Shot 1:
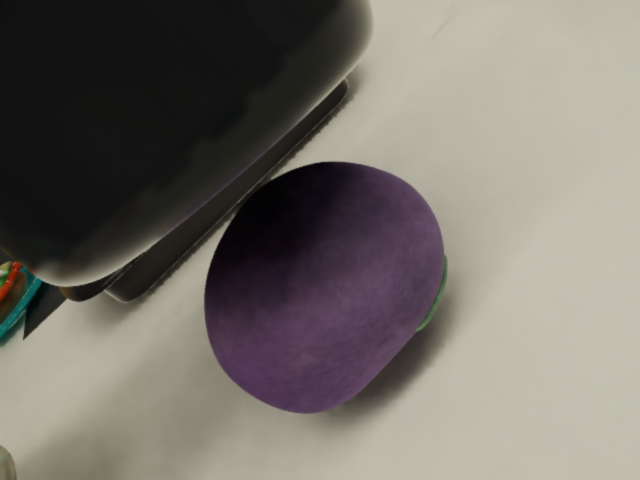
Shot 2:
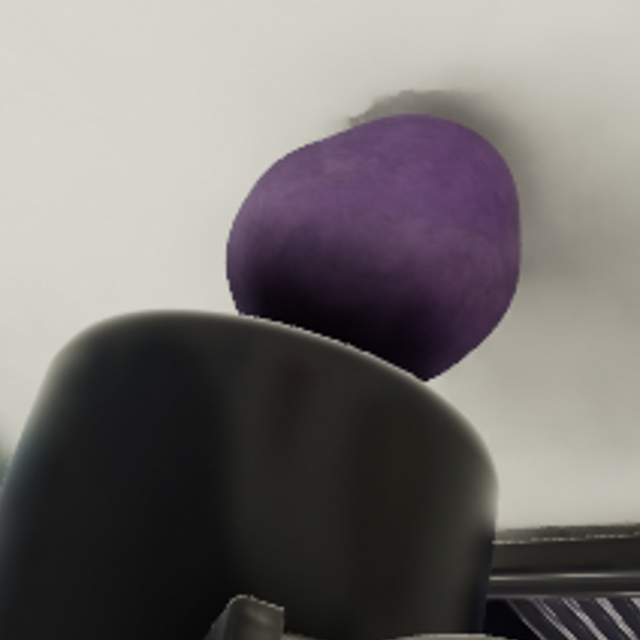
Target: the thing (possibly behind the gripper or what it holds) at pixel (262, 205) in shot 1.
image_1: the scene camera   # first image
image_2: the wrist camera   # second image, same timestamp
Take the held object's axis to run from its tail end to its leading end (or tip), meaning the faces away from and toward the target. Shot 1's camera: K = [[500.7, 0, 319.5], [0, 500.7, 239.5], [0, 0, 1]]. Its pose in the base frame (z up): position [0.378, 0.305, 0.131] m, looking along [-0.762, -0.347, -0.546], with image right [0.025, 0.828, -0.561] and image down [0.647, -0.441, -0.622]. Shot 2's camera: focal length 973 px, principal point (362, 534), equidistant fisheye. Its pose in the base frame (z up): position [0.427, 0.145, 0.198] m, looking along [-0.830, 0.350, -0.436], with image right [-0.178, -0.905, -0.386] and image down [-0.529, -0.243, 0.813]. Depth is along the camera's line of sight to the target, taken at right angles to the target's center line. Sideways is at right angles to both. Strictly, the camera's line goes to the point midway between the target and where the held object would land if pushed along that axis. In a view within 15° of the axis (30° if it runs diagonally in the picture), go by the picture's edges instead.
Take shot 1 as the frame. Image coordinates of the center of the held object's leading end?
(233, 160)
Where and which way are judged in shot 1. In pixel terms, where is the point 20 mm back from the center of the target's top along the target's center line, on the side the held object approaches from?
(213, 154)
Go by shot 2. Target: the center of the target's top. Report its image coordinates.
(304, 348)
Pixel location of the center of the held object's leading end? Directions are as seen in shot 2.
(279, 403)
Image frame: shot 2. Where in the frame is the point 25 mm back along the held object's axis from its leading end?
(250, 504)
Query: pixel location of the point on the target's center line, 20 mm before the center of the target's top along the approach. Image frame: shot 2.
(267, 412)
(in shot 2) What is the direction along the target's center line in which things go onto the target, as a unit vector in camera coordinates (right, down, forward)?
[0.39, -0.81, 0.44]
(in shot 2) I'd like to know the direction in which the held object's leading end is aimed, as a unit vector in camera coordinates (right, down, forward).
[0.24, -0.94, 0.23]
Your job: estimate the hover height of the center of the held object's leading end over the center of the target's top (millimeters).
14
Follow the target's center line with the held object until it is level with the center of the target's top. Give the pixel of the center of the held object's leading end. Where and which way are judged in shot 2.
(304, 360)
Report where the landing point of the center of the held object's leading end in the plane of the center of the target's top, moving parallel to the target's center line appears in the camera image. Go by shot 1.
(265, 195)
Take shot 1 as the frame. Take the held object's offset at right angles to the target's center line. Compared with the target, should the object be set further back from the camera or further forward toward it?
Further forward
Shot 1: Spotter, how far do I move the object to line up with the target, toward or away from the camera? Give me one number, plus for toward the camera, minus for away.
+3 mm
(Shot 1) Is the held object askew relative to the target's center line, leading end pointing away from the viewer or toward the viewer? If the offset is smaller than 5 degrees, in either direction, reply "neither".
toward
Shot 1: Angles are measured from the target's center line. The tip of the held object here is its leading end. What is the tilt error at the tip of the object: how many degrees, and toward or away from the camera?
16° toward the camera
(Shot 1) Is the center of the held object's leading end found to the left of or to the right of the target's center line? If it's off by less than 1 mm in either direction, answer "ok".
right
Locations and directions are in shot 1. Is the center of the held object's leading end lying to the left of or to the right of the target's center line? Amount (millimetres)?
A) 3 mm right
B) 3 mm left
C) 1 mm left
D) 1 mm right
A
